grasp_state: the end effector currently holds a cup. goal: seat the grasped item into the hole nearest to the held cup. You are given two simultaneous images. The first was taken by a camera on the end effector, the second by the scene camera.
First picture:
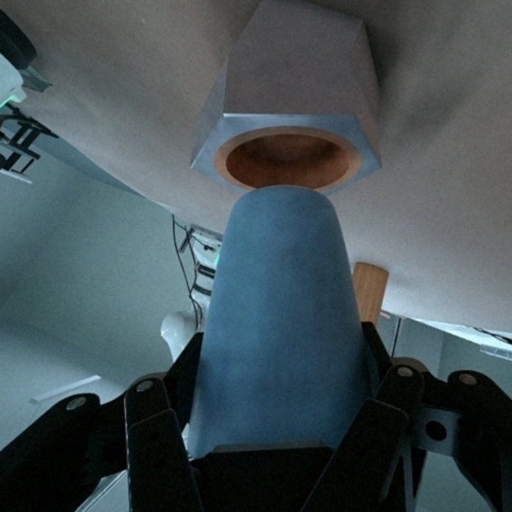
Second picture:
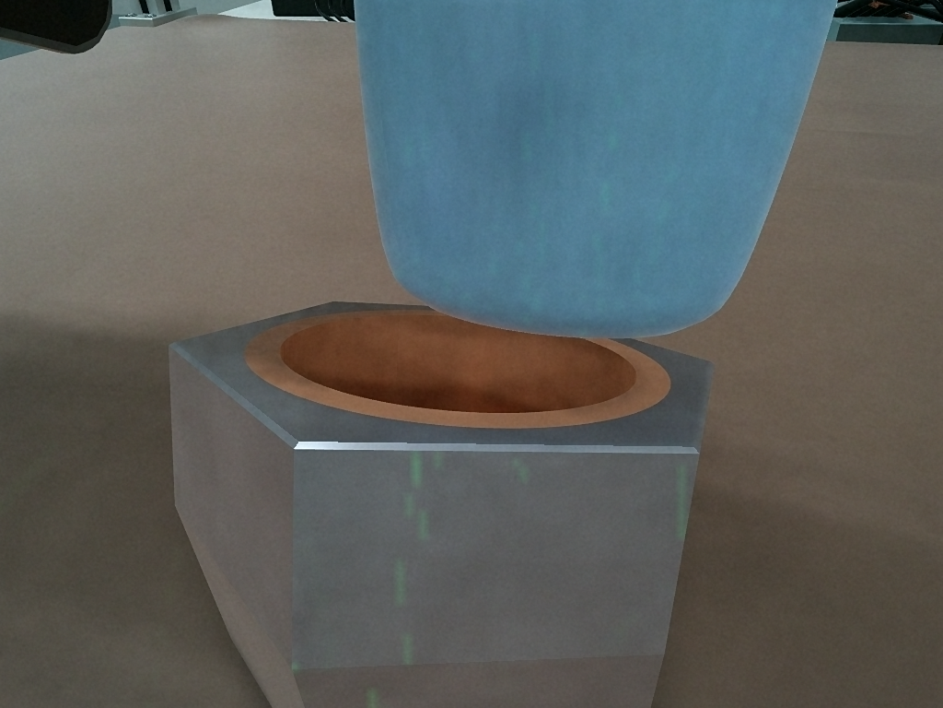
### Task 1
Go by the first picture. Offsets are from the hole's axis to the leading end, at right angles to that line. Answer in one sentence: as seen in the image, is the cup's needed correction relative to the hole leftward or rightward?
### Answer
Its needed correction is rightward.
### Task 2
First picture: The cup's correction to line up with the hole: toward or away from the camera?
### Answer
Toward
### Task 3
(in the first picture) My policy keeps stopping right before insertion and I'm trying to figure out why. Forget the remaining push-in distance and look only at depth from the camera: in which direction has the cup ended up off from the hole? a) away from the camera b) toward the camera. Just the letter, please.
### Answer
a
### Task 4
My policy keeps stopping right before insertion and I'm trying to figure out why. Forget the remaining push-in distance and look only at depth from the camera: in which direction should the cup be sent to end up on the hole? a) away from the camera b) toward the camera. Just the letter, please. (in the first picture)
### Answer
b
